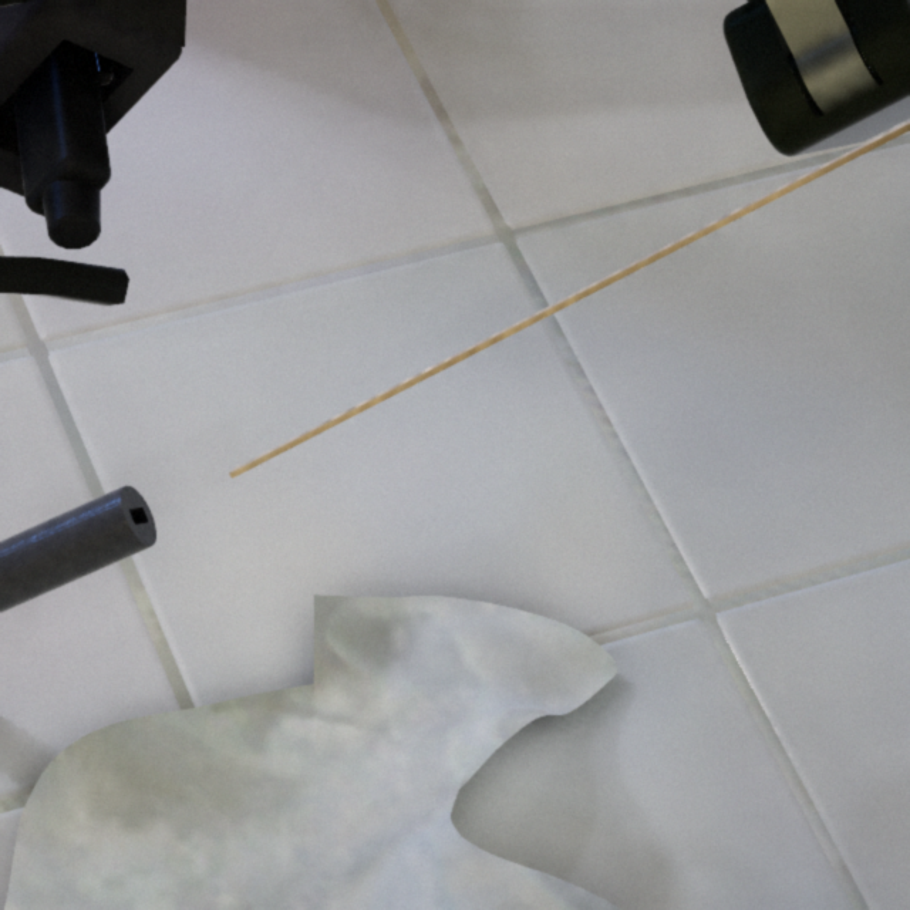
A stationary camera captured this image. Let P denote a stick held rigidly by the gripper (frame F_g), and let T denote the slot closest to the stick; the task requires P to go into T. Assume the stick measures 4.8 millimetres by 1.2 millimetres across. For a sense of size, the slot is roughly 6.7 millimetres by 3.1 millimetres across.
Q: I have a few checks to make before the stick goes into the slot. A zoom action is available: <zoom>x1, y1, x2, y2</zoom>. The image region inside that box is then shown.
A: <zoom>10, 290, 380, 660</zoom>
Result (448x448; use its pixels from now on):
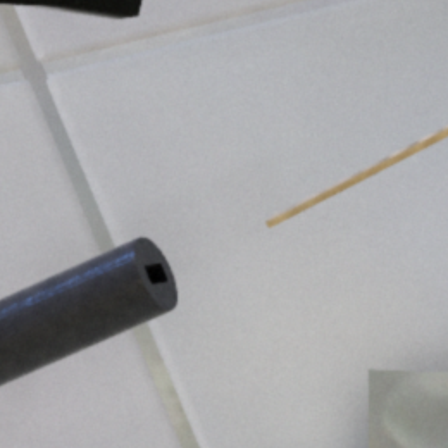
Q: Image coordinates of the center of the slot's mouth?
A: (156, 273)
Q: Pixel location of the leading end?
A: (270, 222)
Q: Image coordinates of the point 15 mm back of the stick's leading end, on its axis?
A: (351, 180)
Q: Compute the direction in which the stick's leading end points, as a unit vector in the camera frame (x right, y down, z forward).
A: [-0.84, 0.42, 0.34]
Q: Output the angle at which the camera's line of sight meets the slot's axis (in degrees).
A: 67
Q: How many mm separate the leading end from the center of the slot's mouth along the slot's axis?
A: 24.3 mm
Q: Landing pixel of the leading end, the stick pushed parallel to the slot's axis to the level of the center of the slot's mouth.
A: (136, 281)
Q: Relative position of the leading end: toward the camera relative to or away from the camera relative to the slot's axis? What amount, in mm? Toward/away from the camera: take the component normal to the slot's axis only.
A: 8.5 mm toward
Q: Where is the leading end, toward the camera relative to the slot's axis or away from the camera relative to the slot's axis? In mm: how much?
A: 8.5 mm toward
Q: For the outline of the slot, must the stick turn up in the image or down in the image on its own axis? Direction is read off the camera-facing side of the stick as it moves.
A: Up
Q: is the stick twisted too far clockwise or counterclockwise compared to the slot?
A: counterclockwise
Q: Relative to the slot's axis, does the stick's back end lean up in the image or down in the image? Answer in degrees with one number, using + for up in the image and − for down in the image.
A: 3
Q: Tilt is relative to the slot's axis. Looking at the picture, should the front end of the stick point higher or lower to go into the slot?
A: higher
